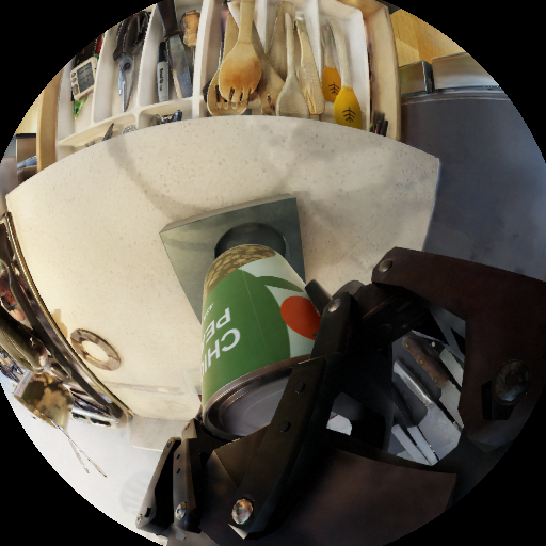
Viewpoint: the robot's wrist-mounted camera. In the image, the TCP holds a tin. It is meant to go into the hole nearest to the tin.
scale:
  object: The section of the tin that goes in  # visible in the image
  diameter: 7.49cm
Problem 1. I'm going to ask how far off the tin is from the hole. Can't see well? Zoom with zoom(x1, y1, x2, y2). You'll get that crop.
zoom(100, 170, 390, 460)
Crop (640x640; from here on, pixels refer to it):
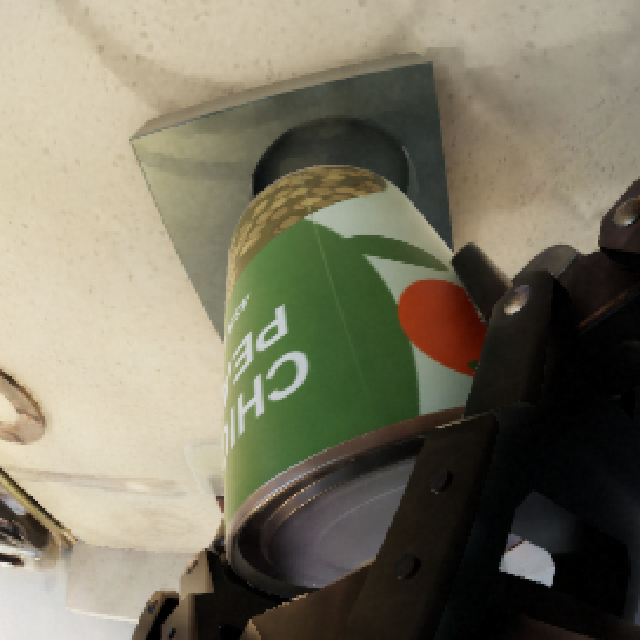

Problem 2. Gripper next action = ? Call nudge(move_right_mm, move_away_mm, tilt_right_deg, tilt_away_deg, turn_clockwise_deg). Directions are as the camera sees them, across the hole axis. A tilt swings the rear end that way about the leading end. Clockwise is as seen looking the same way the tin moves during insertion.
nudge(7.2, -5.9, -4, 3, 0)
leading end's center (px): (328, 258)
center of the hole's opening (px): (335, 199)
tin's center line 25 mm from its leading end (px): (340, 295)
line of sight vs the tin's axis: 31°
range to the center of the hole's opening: 19.8 cm
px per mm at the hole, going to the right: 2.3
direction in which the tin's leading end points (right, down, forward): [-0.26, -0.43, 0.86]
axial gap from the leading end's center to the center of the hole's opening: 36.6 mm
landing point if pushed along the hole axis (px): (321, 213)
